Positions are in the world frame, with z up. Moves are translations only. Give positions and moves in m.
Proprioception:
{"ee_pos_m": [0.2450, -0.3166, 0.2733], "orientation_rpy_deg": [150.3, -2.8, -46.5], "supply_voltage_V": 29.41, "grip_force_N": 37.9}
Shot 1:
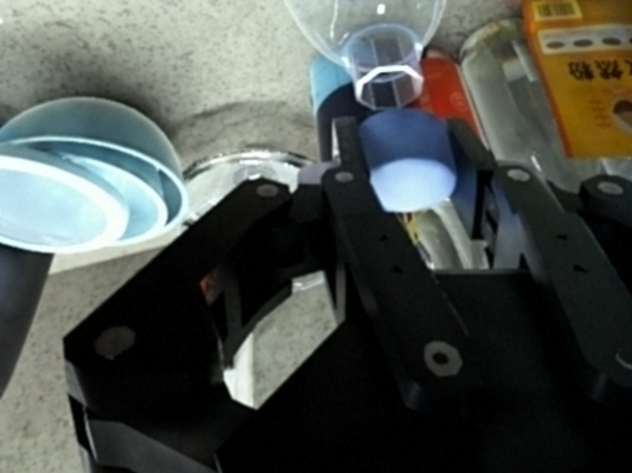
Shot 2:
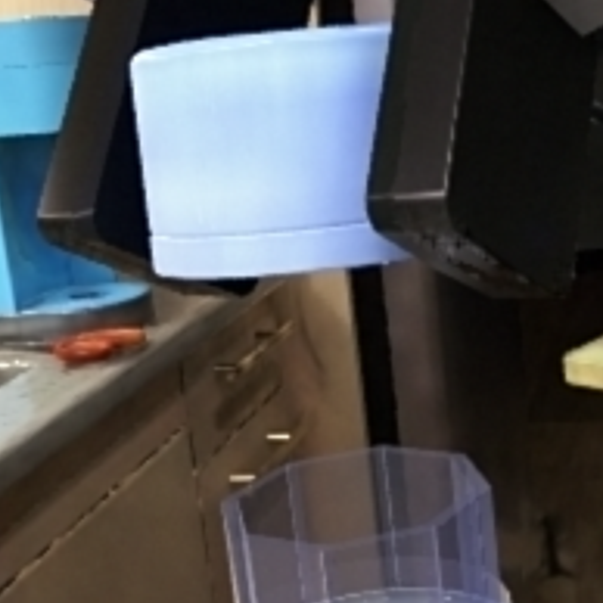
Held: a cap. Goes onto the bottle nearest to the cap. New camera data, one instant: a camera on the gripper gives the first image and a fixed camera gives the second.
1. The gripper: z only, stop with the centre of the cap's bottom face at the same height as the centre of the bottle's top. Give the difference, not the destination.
[0.0000, 0.0000, -0.0223]
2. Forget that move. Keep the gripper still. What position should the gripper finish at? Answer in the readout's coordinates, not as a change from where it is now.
[0.2450, -0.3166, 0.2733]
